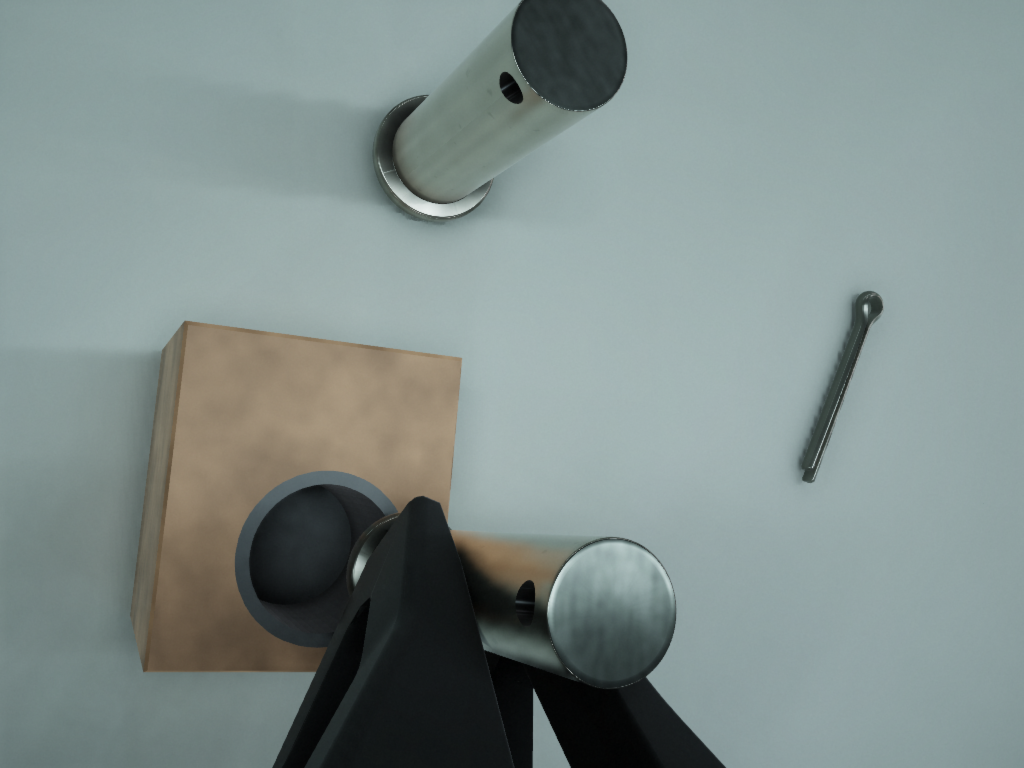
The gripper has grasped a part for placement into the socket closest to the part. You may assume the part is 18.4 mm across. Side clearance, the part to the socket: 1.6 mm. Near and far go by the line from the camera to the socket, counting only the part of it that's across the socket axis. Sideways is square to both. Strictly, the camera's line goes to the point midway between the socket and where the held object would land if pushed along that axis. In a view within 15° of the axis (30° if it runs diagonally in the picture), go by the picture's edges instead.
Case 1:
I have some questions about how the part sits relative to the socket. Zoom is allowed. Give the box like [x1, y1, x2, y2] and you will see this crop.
[80, 168, 680, 768]
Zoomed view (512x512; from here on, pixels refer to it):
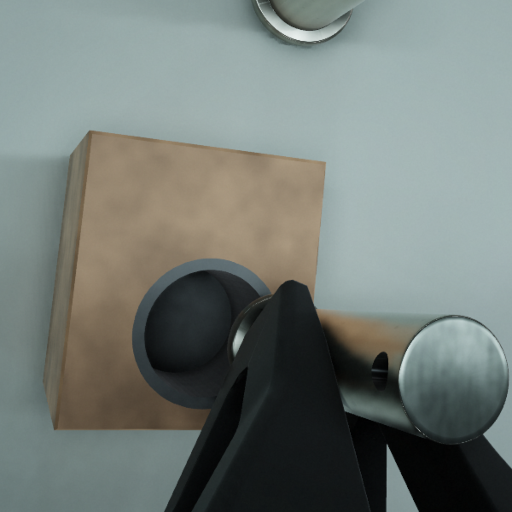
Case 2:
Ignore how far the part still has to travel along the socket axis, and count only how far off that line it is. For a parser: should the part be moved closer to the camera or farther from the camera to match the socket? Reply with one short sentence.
It should be moved closer to the camera.
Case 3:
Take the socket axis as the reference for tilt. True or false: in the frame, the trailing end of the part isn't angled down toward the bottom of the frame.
True
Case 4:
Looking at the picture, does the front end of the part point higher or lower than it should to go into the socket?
lower
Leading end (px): [278, 346]
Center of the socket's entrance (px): [209, 333]
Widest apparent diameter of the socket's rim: 130 px
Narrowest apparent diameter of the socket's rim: 122 px
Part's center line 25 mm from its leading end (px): [328, 355]
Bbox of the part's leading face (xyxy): [226, 293, 327, 400]
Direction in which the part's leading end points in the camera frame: [-0.40, 0.12, 0.91]
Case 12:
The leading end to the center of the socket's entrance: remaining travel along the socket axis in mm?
Can't tell exactly when looking along the axis: roughly 0 to 5 mm. A look from the side would help.
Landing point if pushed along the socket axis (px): [275, 345]
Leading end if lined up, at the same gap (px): [211, 334]
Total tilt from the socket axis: 3.8°
